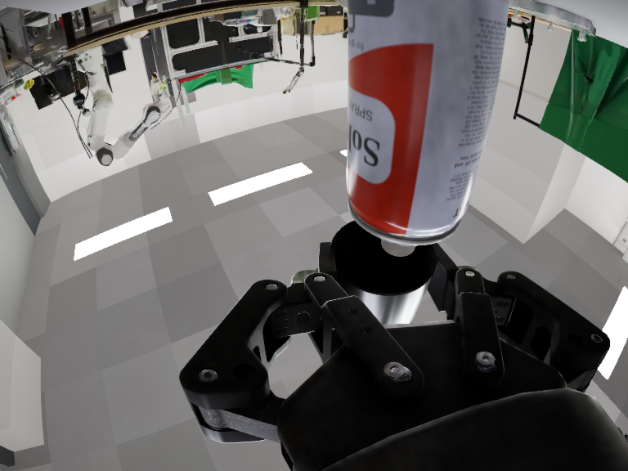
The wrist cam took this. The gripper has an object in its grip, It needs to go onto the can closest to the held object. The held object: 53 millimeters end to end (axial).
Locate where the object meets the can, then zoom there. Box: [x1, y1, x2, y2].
[320, 200, 480, 360]
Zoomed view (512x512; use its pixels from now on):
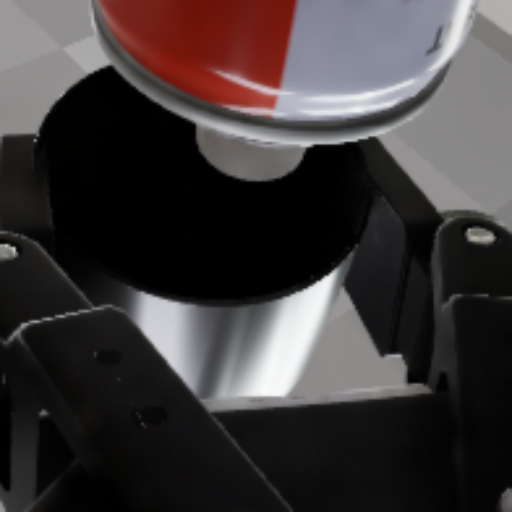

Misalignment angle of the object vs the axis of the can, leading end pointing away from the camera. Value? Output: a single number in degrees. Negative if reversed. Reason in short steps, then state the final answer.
Leading end at (205, 162)
50 mm back along its center line: (168, 346)
If it were straight, that would be at (171, 353)
The difference has a component of 6.9 px farther from the camera
At about 4.32 px/mm, that's 6.9 / 4.32 = 1.6 mm
Its back end leans asin(1.6 / 50) = 2° that way, so its leading end points closer to the camera
Final answer: -2

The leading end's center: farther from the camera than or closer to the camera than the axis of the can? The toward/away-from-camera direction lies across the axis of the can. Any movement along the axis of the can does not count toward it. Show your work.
Leading end at (205, 162), can at (250, 144)
Gap along the axis ≈ 3.0 mm
Pushed straight on, it lands at (207, 148)
Its miss has a component of 11.3 px closer to the camera
Scale that way ≈ 4.52 px/mm
Offset = 11.3 / 4.52 = 2.5 mm
Final answer: Closer

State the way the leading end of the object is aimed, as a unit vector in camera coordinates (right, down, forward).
[-0.03, -0.72, -0.69]

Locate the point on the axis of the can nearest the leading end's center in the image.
(247, 158)
